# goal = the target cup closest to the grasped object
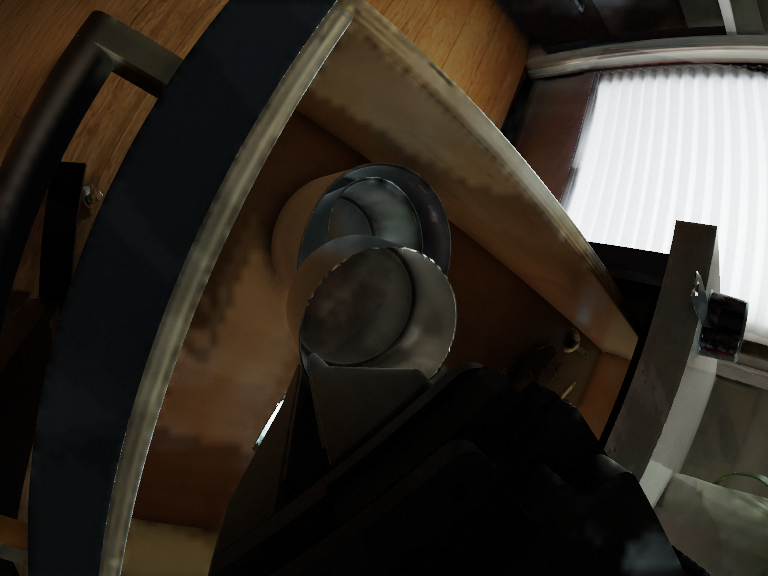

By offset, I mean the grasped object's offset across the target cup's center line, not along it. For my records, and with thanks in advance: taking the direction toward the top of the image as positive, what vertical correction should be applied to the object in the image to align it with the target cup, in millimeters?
+22.1 mm

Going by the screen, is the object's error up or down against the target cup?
The error is down on the screen.

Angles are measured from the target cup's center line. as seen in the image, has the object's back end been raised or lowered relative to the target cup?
it's been lowered.

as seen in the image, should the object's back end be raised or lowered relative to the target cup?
it should be raised.

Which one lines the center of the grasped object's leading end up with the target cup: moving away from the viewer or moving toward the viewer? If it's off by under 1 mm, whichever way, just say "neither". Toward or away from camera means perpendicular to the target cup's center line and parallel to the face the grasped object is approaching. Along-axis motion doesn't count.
away

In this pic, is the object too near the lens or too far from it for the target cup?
Too near

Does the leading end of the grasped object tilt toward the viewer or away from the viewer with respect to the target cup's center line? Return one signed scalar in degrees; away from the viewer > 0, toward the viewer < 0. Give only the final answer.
11
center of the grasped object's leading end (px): (354, 304)
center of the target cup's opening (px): (382, 256)
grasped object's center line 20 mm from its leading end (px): (374, 322)
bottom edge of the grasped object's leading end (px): (333, 365)
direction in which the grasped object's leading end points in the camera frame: [-0.39, -0.26, 0.88]
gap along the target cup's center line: 19.8 mm
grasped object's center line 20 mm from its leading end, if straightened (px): (385, 317)
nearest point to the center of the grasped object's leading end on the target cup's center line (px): (409, 262)
